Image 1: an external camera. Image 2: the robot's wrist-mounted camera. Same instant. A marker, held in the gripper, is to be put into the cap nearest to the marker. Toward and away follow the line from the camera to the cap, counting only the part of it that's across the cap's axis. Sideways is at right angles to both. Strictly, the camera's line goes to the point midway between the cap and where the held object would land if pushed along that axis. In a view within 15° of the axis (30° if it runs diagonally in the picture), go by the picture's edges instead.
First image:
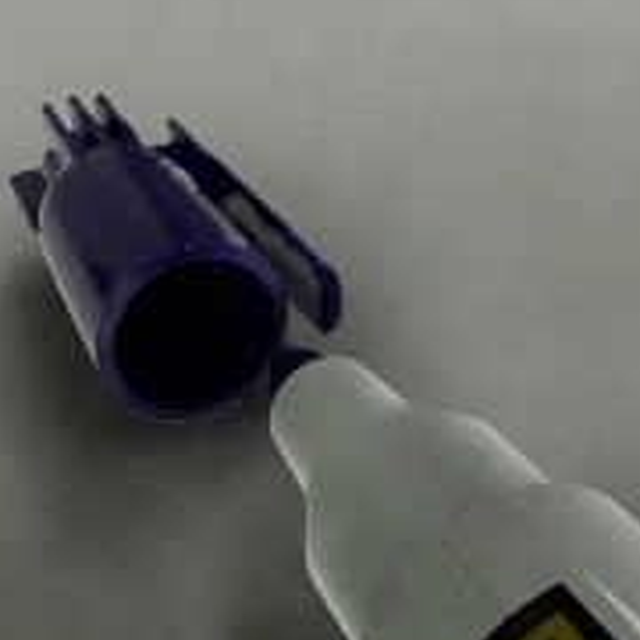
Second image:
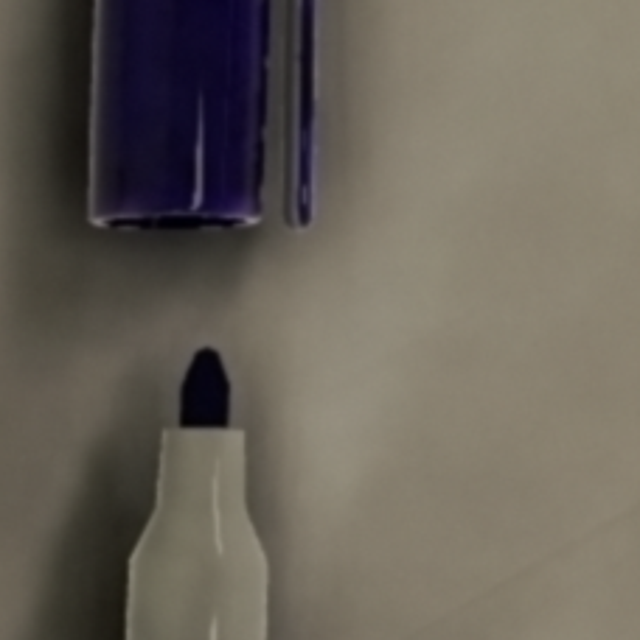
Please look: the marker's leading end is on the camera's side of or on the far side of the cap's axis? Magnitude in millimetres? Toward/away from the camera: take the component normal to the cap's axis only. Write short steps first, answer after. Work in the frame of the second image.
The second image: leading end at [207, 346], cap at [174, 221]
The first image: leading end at [280, 356], cap at [196, 336]
Let g be the gap along the axis, d the offset away from the second image's camera, and s the offset to the right in the second image
s ≈ 3.3 mm
In the second image it looks 10.9 mm out along the axis: 1.0 g + 0.1 d = 10.9
In the first image it looks 4.3 mm out along the axis: 0.56 g + 0.81 d + 0.17 s = 4.3
Solving: g = 11.2 mm, d = -3.1 mm
So: 3.1 mm to the camera's side
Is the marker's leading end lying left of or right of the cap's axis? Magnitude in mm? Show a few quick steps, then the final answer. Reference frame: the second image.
Leading end at [207, 346], cap at [174, 221]
Gap along the axis ≈ 11.2 mm
Pushed straight in, it lands at [212, 217]
Its miss has a component of 37.6 px right
Scale that way ≈ 11.29 px/mm
Offset = 37.6 / 11.29 = 3.3 mm
So: 3.3 mm right
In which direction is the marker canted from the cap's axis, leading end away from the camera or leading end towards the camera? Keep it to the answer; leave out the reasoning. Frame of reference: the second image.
Away
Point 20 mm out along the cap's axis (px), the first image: [298, 487]
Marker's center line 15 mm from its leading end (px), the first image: [376, 471]
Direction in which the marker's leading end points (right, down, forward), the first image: [-0.39, -0.38, 0.84]
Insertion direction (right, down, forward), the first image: [-0.41, -0.43, 0.80]
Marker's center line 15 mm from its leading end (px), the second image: [200, 513]
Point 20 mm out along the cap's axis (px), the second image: [166, 443]
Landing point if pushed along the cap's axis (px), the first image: [224, 285]
